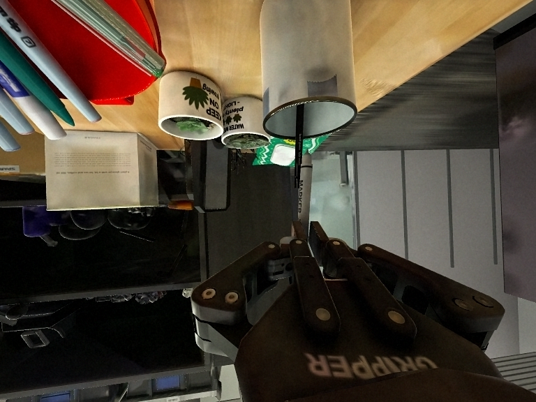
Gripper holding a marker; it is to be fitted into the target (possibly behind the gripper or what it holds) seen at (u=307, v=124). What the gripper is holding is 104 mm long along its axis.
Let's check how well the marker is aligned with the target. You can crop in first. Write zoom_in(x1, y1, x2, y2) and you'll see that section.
zoom_in(210, 60, 360, 210)
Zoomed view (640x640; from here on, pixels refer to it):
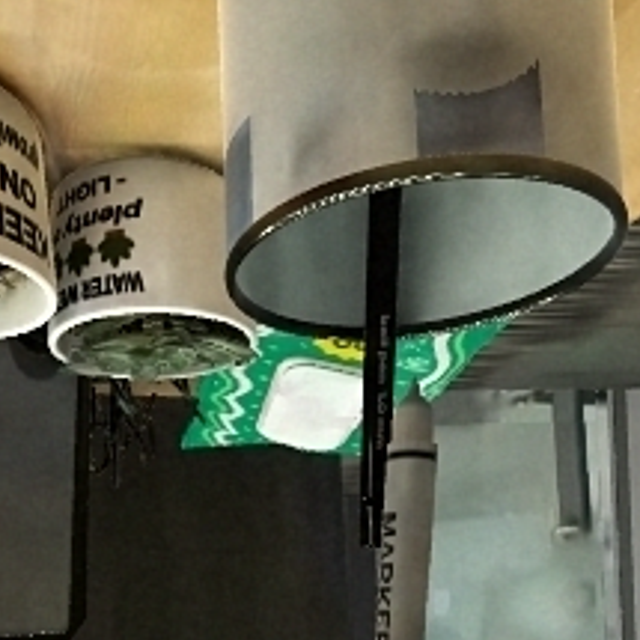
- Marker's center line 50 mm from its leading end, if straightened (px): (426, 609)

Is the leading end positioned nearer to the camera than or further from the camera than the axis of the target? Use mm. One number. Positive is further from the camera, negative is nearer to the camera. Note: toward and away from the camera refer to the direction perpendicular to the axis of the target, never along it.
17.0

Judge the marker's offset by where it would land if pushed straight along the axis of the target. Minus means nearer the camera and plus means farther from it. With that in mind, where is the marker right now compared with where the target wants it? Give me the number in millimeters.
+17.0 mm
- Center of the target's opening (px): (416, 276)
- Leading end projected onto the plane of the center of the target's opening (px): (411, 309)
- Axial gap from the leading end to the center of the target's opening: 14.5 mm
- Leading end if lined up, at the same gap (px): (420, 351)

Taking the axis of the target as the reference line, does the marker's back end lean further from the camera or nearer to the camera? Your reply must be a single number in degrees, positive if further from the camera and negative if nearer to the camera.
-2
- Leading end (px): (414, 376)

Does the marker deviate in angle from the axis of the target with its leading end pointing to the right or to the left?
Right

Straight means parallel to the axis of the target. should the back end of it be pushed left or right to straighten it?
right
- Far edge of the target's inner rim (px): (418, 336)
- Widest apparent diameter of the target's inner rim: 380 px
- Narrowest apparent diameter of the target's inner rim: 152 px
